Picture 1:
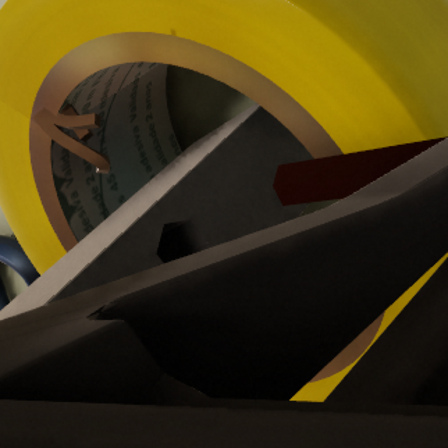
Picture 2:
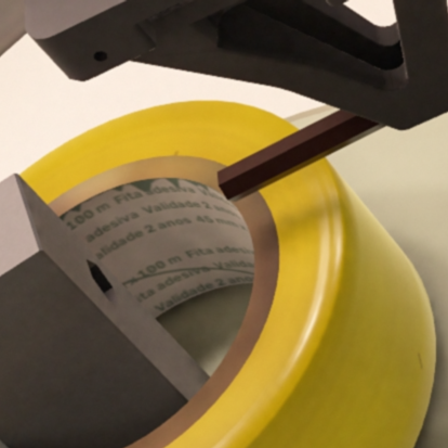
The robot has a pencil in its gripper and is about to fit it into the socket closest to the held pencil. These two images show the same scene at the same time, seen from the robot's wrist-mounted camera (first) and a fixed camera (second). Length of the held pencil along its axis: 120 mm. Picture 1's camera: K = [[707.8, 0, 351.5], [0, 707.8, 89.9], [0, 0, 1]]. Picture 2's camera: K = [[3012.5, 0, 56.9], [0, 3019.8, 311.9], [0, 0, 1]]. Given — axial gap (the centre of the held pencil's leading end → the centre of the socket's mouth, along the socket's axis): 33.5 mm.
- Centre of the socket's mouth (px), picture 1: x=183, y=248
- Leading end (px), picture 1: x=287, y=184
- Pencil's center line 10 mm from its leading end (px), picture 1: x=336, y=177
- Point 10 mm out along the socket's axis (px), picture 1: x=215, y=232
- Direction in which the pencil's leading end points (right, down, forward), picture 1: [-0.80, 0.18, 0.57]
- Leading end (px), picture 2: x=226, y=187
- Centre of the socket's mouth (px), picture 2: x=102, y=282
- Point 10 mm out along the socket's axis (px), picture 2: x=141, y=257
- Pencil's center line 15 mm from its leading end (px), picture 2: x=285, y=157
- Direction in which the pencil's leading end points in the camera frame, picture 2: [-0.80, 0.40, 0.45]
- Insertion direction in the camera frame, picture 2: [-0.82, 0.52, 0.24]
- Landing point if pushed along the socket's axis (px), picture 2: x=95, y=270
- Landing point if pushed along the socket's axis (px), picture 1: x=170, y=244

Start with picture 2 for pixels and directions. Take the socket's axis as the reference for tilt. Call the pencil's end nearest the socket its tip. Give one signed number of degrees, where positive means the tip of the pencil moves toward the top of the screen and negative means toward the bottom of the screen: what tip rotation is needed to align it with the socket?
-5

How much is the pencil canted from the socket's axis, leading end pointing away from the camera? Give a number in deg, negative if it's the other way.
+13

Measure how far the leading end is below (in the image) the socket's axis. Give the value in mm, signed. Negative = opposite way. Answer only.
-2.9
